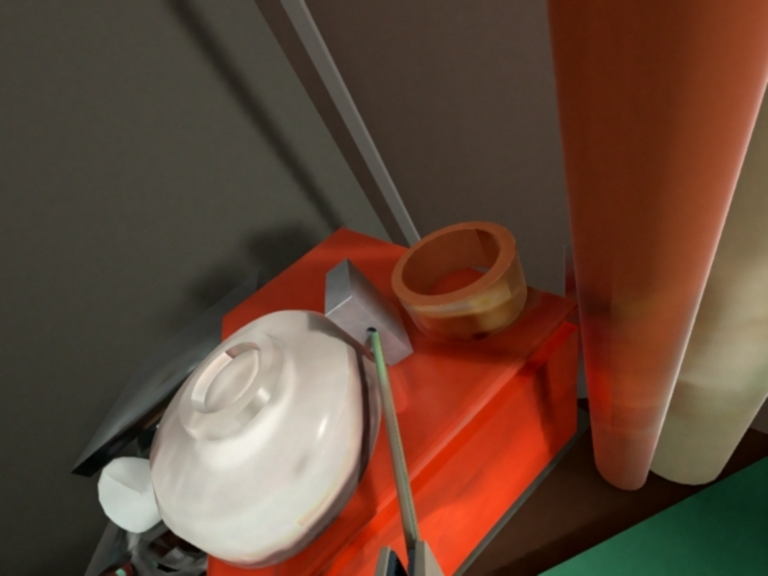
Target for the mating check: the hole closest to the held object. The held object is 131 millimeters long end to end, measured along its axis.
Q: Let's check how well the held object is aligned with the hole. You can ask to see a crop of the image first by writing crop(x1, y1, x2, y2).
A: crop(330, 290, 430, 390)
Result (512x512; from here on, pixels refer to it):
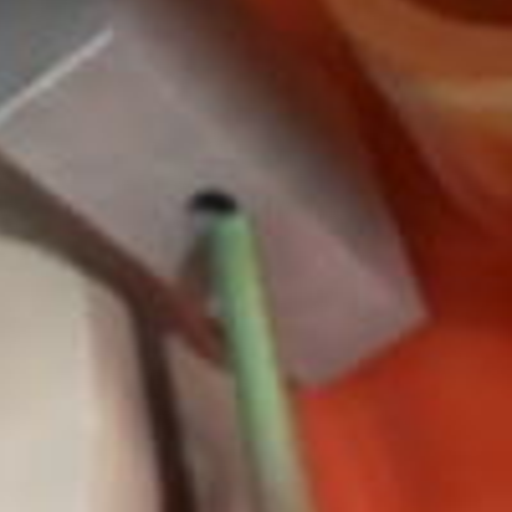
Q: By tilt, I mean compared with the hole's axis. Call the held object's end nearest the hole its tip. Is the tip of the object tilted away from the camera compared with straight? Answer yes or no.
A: no
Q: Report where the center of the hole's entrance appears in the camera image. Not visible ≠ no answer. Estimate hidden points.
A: (209, 211)
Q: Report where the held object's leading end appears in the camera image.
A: (232, 228)
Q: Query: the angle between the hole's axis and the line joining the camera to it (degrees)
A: 44 deg
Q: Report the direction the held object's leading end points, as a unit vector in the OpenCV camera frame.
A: [-0.18, -0.72, 0.67]
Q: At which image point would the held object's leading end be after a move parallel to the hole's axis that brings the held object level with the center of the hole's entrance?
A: (230, 218)
